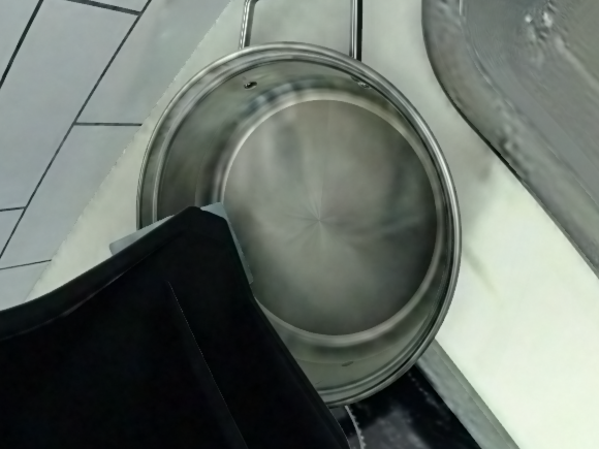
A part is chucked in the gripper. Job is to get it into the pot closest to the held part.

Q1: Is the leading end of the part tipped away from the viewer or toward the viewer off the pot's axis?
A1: Away
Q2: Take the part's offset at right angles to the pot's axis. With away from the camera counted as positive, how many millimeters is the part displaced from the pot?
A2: 20.4 mm
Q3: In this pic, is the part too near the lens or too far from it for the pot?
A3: Too far
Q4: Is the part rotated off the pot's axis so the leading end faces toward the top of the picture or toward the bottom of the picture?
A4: Up
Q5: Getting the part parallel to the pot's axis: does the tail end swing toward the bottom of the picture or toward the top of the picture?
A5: Up
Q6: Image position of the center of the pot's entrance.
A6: (268,234)
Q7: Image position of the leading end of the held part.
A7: (206,253)
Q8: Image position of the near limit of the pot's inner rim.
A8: (443,179)
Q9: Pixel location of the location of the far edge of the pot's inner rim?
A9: (147,268)
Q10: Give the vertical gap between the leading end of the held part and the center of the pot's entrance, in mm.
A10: 2.3 mm
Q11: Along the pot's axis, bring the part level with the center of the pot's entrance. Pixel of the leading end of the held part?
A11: (211,252)
